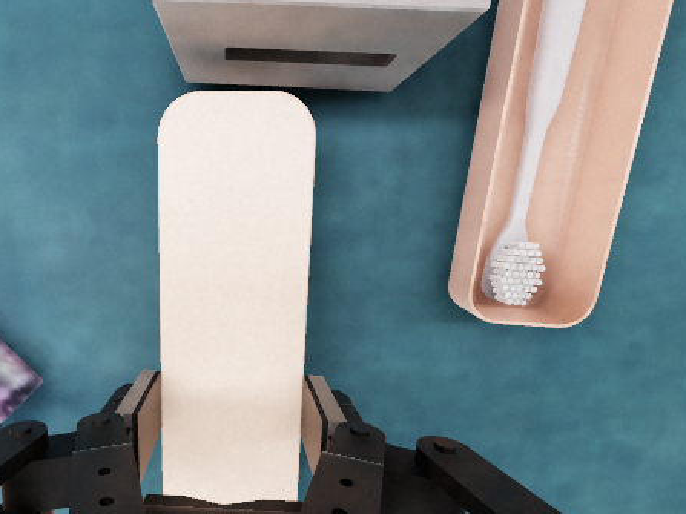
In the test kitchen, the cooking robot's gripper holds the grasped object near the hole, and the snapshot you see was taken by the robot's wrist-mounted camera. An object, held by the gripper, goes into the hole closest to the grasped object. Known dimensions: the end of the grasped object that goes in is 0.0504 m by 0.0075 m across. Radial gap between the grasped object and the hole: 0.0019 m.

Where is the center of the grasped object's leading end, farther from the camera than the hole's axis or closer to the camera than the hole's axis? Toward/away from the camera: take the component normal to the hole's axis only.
closer

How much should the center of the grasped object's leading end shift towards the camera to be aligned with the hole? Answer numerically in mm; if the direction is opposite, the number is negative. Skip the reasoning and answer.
-8

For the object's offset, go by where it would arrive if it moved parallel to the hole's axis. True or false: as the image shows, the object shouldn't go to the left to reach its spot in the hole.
True

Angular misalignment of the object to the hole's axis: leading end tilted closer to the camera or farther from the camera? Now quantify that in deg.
farther, 1°
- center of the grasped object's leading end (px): x=236, y=92
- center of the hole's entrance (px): x=307, y=57
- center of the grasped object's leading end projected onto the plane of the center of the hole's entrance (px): x=239, y=46
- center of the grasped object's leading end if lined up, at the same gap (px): x=303, y=101
